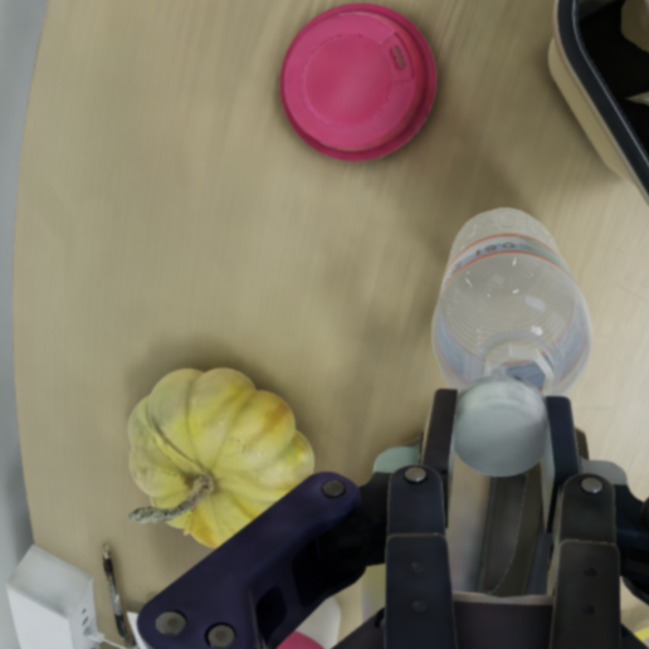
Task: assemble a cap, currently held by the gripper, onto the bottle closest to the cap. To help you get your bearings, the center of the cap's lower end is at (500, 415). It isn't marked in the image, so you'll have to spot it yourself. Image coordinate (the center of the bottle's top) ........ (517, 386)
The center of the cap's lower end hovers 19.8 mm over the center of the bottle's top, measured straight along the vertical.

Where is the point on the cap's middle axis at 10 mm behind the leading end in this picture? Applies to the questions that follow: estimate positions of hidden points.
(500, 436)
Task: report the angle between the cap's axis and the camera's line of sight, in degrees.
35°
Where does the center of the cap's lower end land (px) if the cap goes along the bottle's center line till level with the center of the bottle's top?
(499, 387)
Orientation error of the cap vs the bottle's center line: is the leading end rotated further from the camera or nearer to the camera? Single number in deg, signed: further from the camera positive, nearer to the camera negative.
-7
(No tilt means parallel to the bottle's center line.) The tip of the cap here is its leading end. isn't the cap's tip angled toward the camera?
yes
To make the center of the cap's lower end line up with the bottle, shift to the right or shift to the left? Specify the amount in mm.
right, 6.0 mm
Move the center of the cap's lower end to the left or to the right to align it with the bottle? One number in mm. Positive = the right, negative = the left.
6.0
